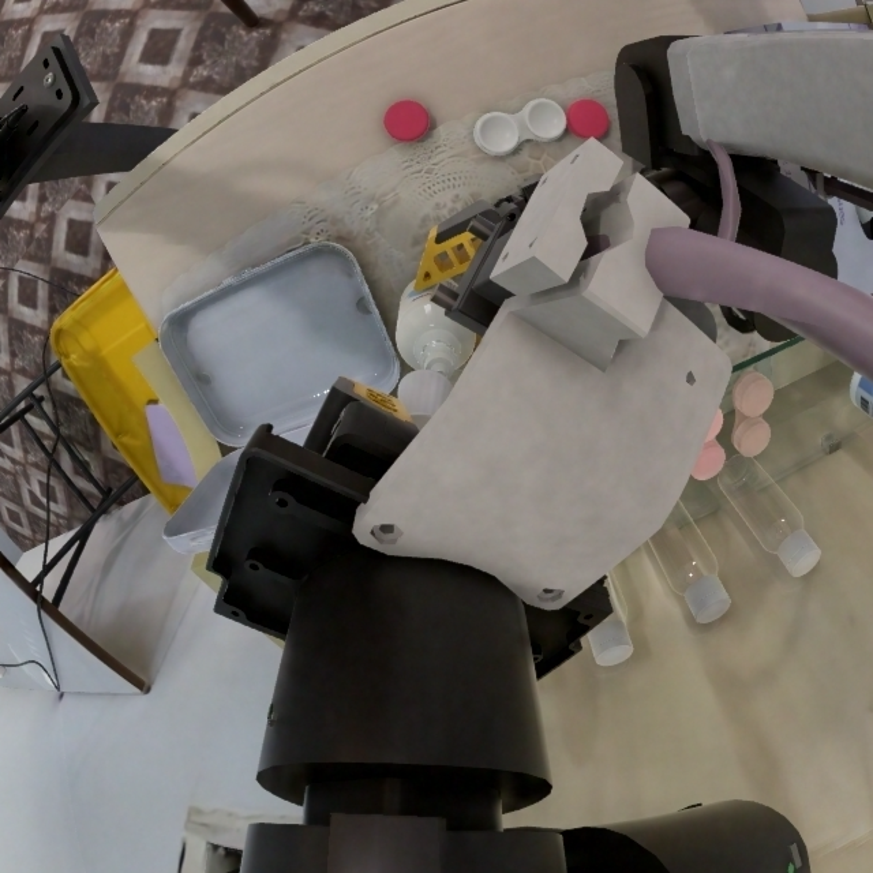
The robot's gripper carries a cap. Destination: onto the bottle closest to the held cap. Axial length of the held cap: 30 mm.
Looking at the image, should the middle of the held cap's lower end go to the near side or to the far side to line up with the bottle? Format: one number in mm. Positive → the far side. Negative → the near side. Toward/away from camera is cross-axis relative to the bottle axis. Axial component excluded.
-5.3
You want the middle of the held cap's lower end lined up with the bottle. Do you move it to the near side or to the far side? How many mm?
5.3 mm to the near side
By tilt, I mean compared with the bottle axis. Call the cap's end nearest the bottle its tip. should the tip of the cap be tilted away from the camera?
yes
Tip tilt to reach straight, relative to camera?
6° away from the camera.
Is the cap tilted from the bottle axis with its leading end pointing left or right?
Right
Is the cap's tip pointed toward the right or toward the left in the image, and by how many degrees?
Toward the right, 5°
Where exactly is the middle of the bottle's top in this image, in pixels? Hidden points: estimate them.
(440, 376)
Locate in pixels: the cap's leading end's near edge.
(423, 368)
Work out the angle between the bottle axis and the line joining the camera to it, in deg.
24
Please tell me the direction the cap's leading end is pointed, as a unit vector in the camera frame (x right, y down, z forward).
[0.06, -0.62, 0.78]
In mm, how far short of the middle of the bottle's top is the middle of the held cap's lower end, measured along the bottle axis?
5.3 mm
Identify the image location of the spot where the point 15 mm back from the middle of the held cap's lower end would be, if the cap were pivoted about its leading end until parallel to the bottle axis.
(426, 408)
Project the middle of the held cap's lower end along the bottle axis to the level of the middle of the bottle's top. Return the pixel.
(425, 387)
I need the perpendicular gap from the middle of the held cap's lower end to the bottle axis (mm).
8.6
